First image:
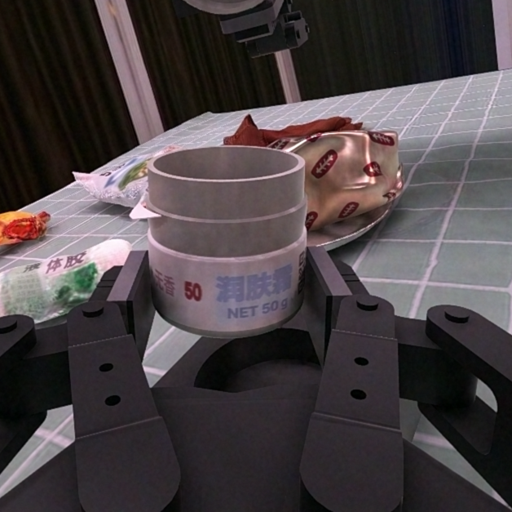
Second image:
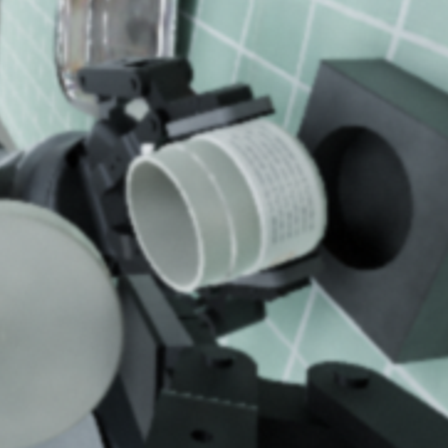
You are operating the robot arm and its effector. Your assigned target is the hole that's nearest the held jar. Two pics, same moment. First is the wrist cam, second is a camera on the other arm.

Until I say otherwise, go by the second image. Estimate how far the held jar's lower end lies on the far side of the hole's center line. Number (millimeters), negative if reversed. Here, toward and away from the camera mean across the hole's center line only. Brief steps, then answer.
The second image: leading end at (279, 184), hole at (353, 197)
The first image: leading end at (227, 300), hole at (266, 373)
Let g be the gap along the axis, d the offset away from the second image's camera, and s the offset downward in the second image
s ≈ -6.2 mm
In the second image it looks 22.0 mm out along the axis: 0.77 g + 0.64 d + 0.01 s = 22.0
In the first image it looks 24.1 mm out along the axis: 0.79 g - 0.62 d - 0.04 s = 24.1
Solving: g = 29.4 mm, d = -1.0 mm
Answer: -1.0
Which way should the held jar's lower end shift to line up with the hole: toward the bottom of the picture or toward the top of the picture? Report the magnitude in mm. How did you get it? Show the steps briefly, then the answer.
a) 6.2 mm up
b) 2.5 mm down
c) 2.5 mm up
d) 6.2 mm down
Leading end at (279, 184), hole at (353, 197)
Gap along the axis ≈ 29.6 mm
Pushed straight in, it lands at (353, 179)
Its miss has a component of 17.8 px toward the top of the picture
Scale that way ≈ 2.86 px/mm
Offset = 17.8 / 2.86 = 6.2 mm
Answer: d
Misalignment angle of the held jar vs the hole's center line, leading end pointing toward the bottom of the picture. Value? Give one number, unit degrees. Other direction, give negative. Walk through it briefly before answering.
Leading end at (279, 184)
30 mm back along its center line: (203, 209)
If it were straight, that would be at (199, 189)
The difference has a component of 20.0 px toward the bottom of the picture
At about 3.04 px/mm, that's 20.0 / 3.04 = 6.6 mm
Its back end leans asin(6.6 / 30) = 13° that way, so its leading end points toward the top of the picture
Answer: -13
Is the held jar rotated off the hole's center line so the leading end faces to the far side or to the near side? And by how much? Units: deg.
0°
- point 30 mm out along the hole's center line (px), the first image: (246, 296)
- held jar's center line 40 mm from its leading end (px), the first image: (226, 180)
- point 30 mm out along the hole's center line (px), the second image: (278, 202)
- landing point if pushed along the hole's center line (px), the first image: (248, 375)
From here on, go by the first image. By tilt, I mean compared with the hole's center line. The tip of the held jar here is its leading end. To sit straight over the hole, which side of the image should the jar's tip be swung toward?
Right
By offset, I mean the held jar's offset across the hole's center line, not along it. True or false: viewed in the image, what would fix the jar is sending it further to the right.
True
